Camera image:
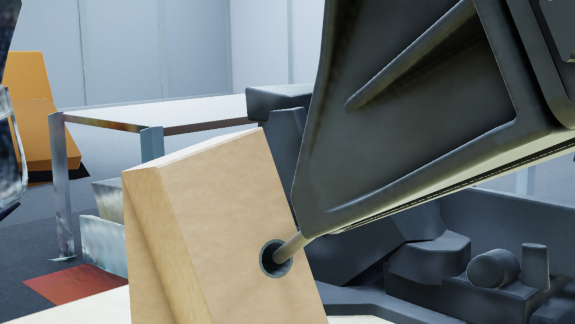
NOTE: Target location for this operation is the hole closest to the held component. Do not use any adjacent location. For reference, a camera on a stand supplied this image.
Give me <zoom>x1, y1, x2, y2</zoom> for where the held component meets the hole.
<zoom>240, 214, 350, 324</zoom>
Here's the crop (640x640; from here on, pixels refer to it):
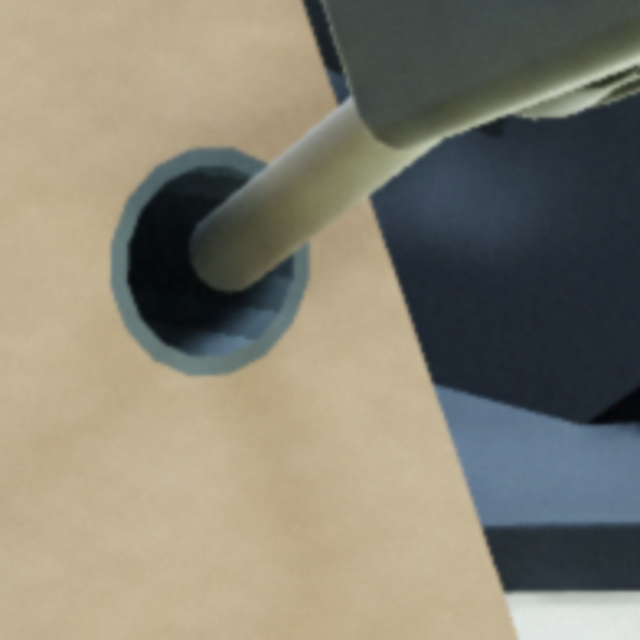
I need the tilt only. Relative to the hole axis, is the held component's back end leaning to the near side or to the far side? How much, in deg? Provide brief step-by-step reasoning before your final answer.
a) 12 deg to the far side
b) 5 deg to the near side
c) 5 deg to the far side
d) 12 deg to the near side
Leading end at [221, 257]
20 mm back along its center line: [352, 152]
If it were straight, that would be at [418, 286]
The difference has a component of 69.9 px to the near side
At about 17.52 px/mm, that's 69.9 / 17.52 = 4.0 mm
Its back end leans asin(4.0 / 20) = 12° that way, so its leading end points to the far side
=> d
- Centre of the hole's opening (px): [211, 261]
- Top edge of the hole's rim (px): [225, 165]
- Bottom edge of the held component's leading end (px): [218, 296]
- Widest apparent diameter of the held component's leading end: 80 px
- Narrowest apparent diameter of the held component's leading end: 72 px
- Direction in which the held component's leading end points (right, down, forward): [-0.33, 0.38, 0.86]
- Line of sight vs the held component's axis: 24 deg
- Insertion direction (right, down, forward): [-0.49, 0.06, 0.87]
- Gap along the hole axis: 1.1 mm
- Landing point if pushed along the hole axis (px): [210, 256]
